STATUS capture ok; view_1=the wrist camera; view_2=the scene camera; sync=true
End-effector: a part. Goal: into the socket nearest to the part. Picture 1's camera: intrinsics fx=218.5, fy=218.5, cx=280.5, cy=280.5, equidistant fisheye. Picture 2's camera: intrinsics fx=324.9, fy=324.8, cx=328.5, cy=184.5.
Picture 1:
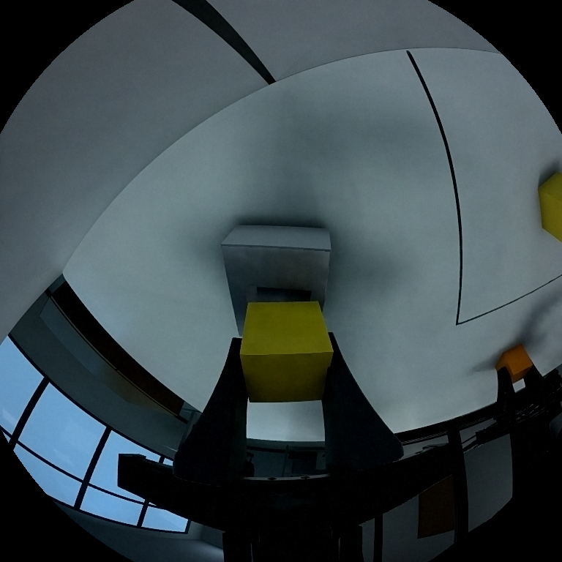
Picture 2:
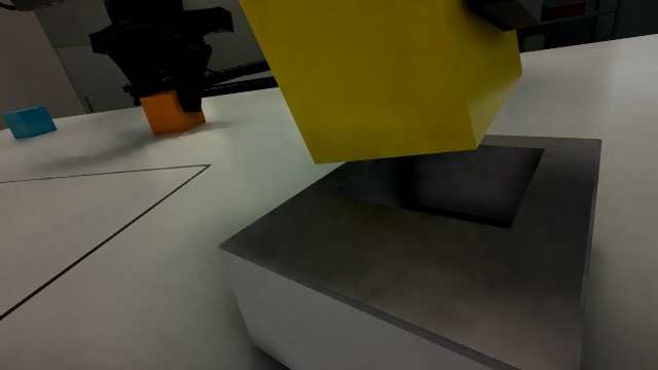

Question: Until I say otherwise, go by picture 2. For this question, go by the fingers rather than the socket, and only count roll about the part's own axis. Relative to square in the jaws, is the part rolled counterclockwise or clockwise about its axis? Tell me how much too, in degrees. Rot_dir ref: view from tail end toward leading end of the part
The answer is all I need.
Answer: 1° counterclockwise

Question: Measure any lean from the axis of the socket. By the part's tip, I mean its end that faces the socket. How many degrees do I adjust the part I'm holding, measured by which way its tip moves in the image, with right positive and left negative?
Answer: -13°

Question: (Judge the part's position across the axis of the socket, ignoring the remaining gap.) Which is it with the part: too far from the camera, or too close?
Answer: Too far from the camera, 2.6 mm.

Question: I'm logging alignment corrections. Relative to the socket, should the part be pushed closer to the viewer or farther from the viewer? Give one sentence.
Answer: It should be pushed closer to the viewer.
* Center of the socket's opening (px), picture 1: x=278, y=312
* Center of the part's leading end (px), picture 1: x=283, y=329
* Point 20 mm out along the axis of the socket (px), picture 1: x=272, y=335
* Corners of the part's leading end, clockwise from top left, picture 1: x=248, y=302, x=318, y=300, x=312, y=350, x=253, y=351
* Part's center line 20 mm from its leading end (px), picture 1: x=284, y=352
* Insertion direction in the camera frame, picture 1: [0.15, -0.58, 0.80]
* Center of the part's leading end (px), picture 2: x=417, y=119
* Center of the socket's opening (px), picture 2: x=438, y=170
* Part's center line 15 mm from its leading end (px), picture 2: x=399, y=61
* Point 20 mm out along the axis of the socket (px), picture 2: x=436, y=91
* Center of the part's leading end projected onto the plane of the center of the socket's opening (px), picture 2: x=419, y=167
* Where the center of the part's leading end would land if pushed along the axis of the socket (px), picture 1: x=286, y=314
